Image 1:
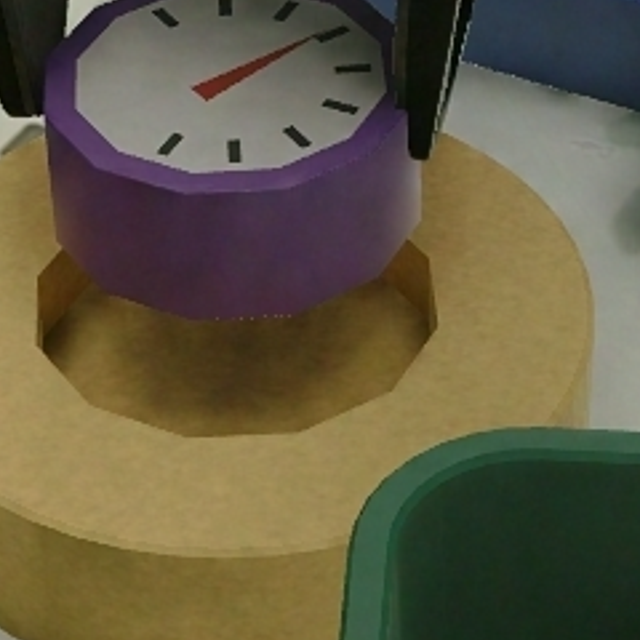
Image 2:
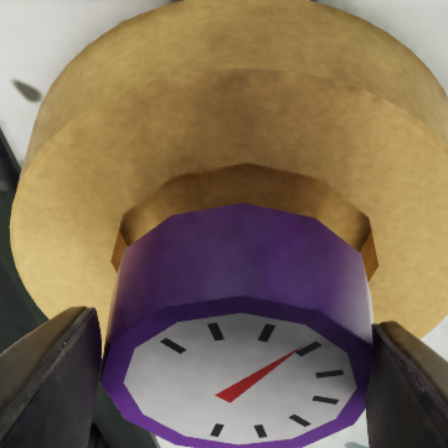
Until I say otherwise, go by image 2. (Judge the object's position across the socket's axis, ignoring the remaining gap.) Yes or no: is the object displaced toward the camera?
Yes
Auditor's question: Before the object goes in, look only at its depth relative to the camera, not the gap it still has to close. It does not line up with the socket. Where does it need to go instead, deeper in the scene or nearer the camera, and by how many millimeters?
Deeper in the scene, 5.1 mm
